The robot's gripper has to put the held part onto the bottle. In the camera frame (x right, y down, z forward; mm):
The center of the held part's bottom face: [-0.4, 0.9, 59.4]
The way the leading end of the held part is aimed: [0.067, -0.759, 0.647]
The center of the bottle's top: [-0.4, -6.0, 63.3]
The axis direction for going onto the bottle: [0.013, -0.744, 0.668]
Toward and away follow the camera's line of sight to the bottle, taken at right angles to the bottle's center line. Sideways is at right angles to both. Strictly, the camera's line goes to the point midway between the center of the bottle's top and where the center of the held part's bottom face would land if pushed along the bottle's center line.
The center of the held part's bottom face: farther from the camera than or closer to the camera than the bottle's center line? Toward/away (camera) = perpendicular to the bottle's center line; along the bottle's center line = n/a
Farther
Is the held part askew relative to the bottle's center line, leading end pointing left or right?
Right
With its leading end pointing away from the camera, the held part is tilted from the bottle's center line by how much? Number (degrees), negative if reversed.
-2
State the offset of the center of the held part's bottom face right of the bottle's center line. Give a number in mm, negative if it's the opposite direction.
0.1
